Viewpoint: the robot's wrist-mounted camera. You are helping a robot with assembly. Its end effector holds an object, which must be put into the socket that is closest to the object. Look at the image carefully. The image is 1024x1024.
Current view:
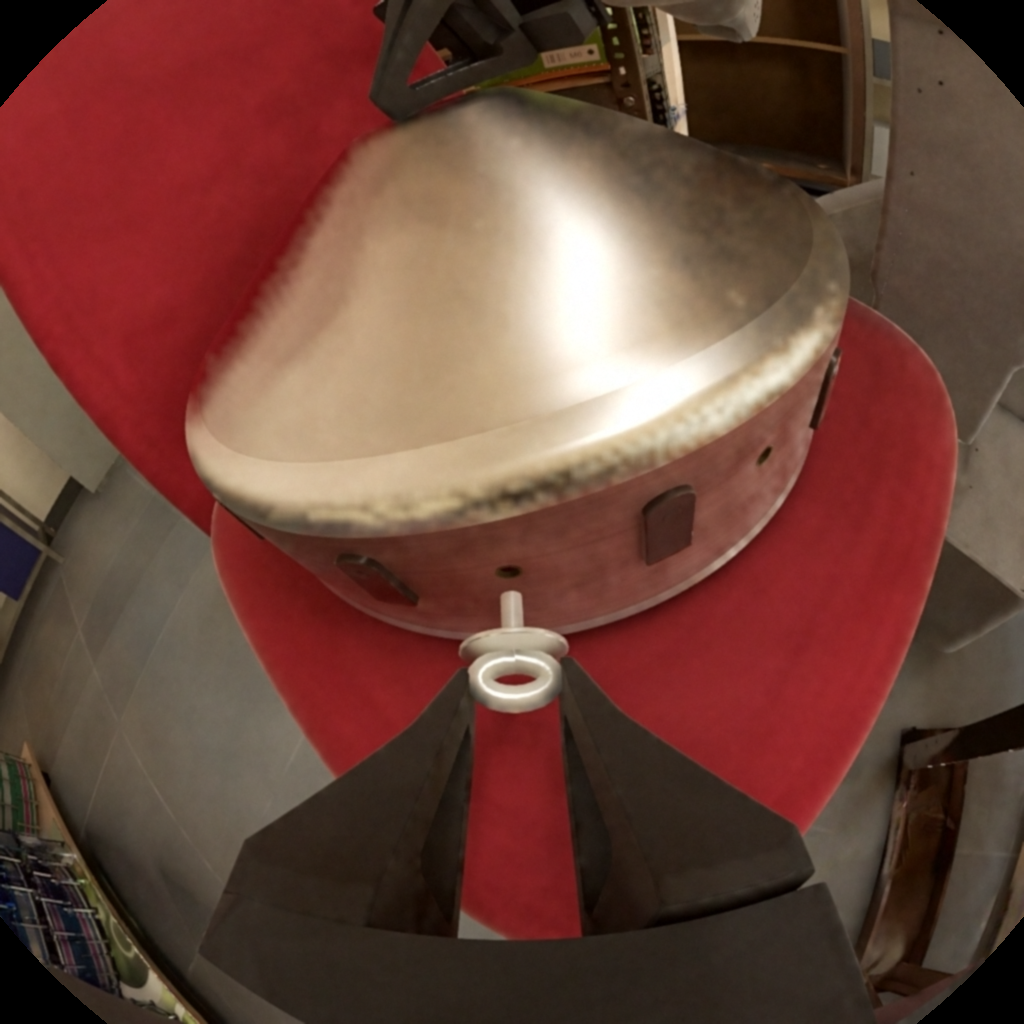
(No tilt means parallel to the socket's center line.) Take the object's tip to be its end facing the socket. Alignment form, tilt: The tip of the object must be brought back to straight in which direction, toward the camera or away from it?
The tip must be brought back 5.6° toward the camera.

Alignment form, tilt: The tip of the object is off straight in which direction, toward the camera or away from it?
The tip is off straight by 5.6° away from the camera.

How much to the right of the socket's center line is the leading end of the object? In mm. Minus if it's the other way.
+0.2

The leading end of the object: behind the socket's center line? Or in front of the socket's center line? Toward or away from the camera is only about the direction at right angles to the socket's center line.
In front

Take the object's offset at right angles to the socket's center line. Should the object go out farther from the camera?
Yes

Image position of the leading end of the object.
(511, 596)

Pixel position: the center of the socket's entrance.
(508, 572)

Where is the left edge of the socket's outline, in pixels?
(497, 573)

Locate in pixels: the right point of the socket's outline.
(520, 572)

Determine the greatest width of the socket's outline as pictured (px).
22

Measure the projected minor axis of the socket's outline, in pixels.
10

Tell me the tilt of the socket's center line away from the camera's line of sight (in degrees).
64.1

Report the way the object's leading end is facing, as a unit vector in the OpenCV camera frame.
[-0.04, -0.77, 0.63]

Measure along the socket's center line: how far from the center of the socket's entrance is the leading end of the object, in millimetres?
8.4 mm

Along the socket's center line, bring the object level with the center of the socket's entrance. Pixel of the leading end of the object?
(509, 568)

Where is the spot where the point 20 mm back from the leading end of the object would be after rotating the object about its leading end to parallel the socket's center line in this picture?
(515, 668)
